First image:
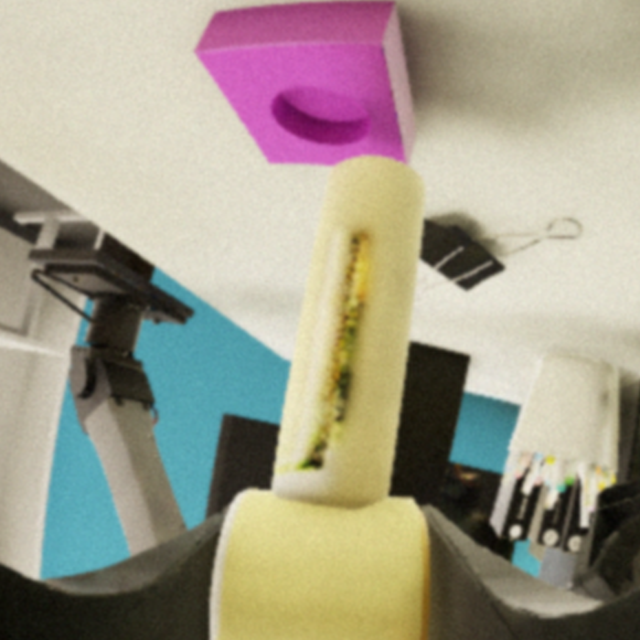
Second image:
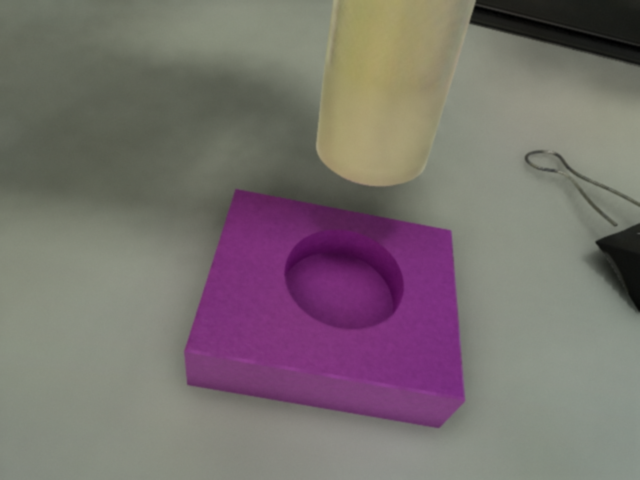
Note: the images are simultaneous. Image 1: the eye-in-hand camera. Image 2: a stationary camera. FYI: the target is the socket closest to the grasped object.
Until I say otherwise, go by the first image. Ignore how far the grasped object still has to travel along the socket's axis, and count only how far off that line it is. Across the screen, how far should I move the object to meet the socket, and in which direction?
23 mm to the left
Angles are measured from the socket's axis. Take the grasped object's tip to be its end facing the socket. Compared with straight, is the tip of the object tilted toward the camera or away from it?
The tip is tilted 6° away from the camera.
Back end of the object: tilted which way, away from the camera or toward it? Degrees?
Toward the camera, 6°
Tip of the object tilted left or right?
Left
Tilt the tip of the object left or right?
Right
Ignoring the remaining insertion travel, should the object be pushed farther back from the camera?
Yes.
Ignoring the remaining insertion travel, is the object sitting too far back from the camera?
No.
